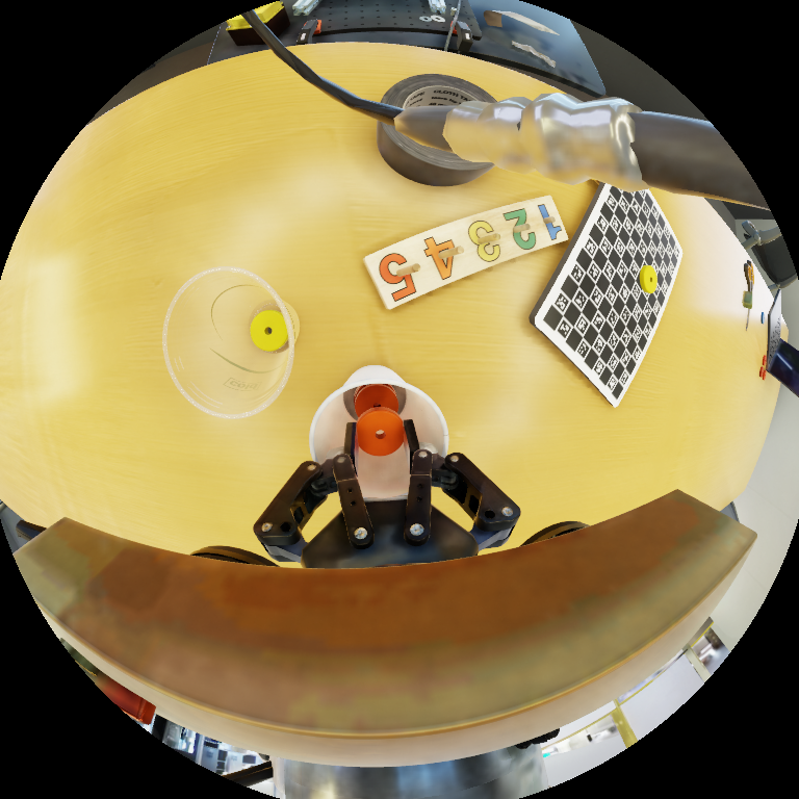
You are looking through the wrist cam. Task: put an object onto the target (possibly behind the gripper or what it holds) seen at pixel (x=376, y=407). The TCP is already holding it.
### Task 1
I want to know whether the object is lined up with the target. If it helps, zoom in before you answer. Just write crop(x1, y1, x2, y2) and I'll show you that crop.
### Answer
crop(300, 350, 420, 470)
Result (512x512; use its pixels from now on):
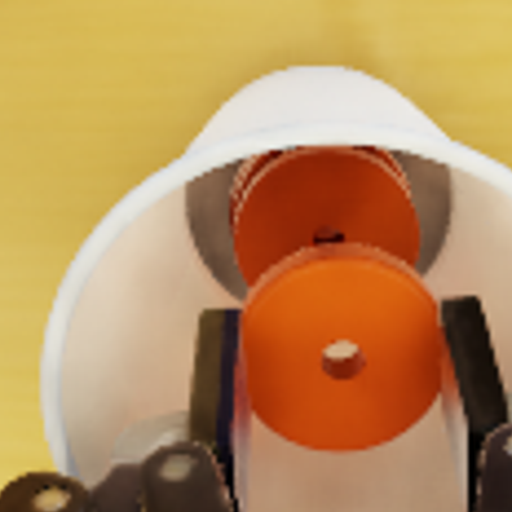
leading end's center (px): (339, 339)
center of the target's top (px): (327, 244)
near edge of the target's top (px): (318, 155)
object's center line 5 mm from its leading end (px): (341, 351)
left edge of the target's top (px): (235, 254)
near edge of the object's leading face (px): (328, 241)
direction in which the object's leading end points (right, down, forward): [-0.13, -0.31, 0.94]
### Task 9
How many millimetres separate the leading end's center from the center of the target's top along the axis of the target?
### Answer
Unclear from this far: about 11 to 36 mm. A closer look would help.
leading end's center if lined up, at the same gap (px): (334, 304)
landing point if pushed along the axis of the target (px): (332, 276)
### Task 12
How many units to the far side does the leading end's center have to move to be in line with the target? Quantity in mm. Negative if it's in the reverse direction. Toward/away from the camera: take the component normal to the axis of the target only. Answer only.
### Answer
-6.9
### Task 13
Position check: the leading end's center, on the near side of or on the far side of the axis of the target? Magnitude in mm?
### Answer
far side, 6.9 mm
